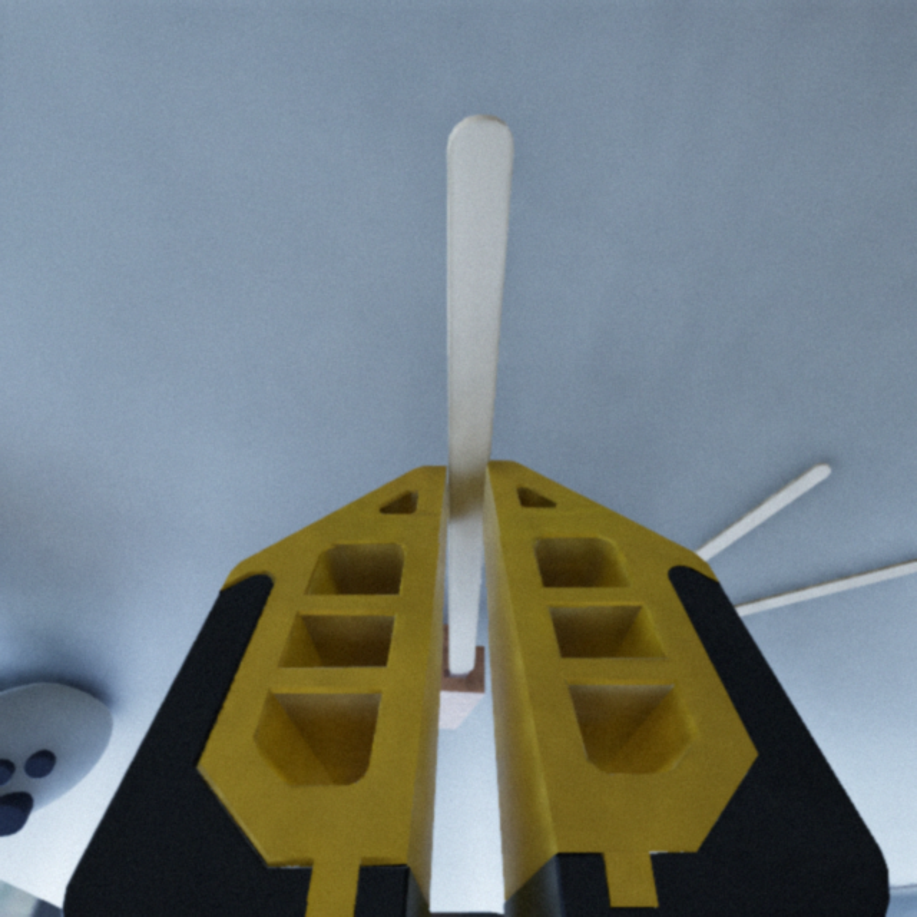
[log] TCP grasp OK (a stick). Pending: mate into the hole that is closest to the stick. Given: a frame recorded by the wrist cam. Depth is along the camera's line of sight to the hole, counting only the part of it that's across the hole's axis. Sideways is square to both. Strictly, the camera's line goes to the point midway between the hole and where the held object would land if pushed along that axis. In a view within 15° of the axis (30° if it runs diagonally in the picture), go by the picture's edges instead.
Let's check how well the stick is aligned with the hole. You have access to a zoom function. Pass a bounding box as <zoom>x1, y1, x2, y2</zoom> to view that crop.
<zoom>390, 600, 540, 750</zoom>
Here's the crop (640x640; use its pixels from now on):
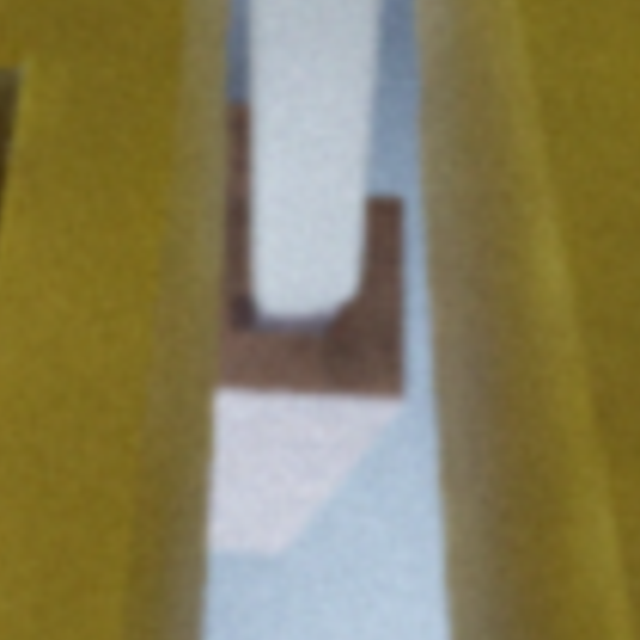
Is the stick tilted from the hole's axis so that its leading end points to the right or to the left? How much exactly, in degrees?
Right, 10 degrees
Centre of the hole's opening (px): (291, 315)
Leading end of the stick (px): (305, 304)
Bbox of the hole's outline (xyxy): [232, 293, 349, 336]
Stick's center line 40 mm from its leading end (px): (316, 11)
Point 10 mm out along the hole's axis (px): (315, 274)
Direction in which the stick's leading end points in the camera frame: [-0.01, 0.63, 0.78]
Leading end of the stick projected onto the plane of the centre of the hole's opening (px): (295, 320)
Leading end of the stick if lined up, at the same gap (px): (301, 298)
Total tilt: 10 degrees
